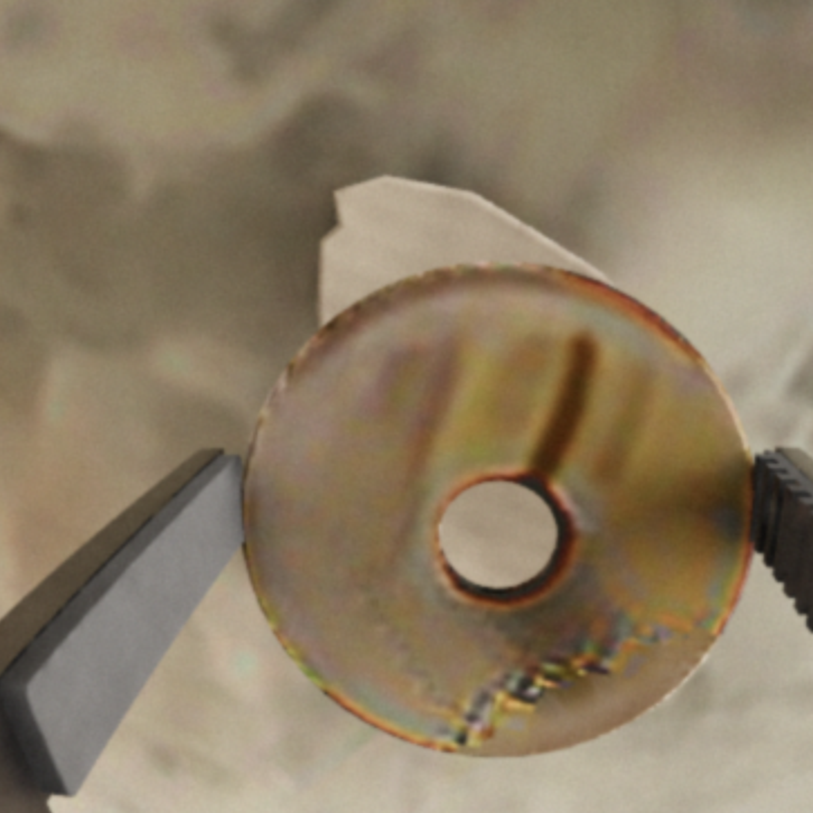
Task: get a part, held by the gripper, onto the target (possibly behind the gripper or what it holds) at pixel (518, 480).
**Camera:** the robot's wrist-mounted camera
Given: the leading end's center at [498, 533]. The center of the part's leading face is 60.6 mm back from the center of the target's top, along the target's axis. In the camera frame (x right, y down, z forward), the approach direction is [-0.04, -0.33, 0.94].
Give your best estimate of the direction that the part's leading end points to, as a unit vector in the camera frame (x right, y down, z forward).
[-0.05, -0.33, 0.94]

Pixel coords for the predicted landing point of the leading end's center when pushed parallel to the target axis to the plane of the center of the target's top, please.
[503, 443]

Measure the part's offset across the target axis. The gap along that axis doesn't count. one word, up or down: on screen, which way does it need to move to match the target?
down

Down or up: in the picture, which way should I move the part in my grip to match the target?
down

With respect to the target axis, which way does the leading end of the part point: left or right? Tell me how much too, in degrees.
left, 0.8°
